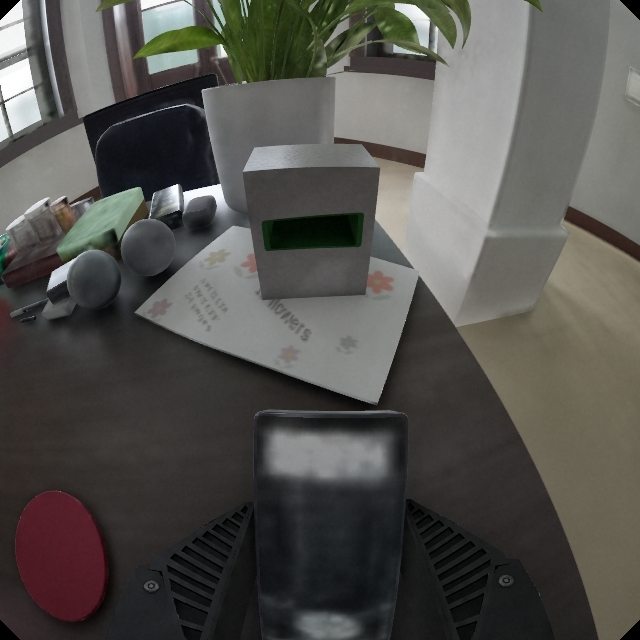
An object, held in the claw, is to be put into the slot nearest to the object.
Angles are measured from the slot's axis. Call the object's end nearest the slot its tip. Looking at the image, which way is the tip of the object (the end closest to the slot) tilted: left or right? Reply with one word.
right

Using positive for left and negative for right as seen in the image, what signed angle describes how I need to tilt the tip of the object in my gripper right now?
6°

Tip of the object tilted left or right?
Right

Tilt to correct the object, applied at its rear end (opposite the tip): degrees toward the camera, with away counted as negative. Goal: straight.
29°

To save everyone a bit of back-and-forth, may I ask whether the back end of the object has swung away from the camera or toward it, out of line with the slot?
Away

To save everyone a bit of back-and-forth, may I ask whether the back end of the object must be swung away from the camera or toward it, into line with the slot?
Toward
